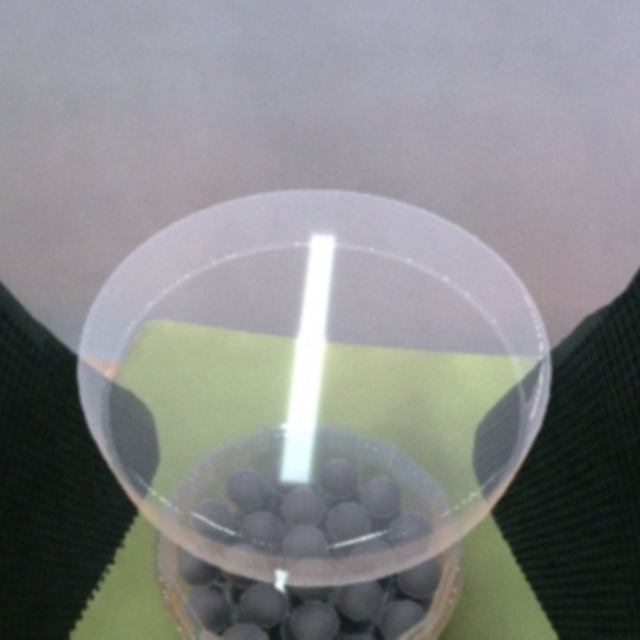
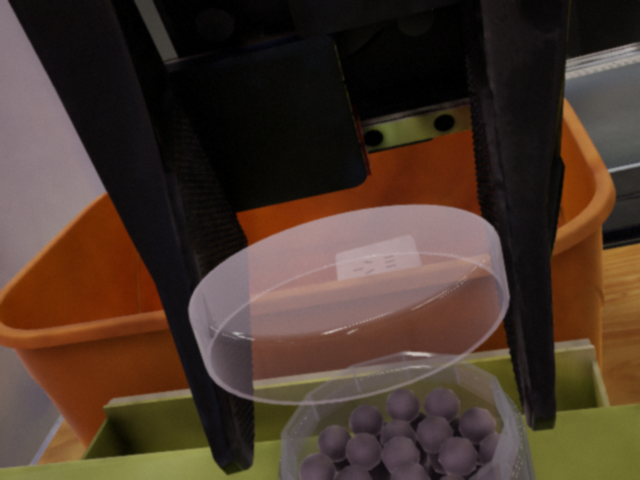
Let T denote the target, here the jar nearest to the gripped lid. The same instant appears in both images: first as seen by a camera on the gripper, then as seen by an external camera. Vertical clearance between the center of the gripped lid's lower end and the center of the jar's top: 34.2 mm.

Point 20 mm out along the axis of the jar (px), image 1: (311, 474)
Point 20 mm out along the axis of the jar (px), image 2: (370, 352)
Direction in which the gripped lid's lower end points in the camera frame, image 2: [0.24, 0.92, 0.32]
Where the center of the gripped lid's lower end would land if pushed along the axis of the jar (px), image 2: (392, 446)
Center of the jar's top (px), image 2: (391, 424)

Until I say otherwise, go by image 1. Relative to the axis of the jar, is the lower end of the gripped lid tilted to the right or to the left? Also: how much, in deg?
Right, 1°
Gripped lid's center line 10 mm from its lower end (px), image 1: (314, 328)
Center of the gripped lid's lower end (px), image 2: (353, 315)
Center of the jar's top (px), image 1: (309, 533)
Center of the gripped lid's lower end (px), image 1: (314, 376)
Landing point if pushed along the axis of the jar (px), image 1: (310, 500)
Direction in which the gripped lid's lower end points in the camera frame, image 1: [-0.03, 0.84, 0.54]

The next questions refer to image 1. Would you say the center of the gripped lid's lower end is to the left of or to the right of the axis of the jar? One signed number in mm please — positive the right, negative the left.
0

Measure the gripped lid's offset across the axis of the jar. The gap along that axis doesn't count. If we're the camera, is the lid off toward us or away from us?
away from us

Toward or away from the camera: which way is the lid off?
Away from the camera

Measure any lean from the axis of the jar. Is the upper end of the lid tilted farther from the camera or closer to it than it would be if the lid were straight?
closer

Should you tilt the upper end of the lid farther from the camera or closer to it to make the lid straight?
farther
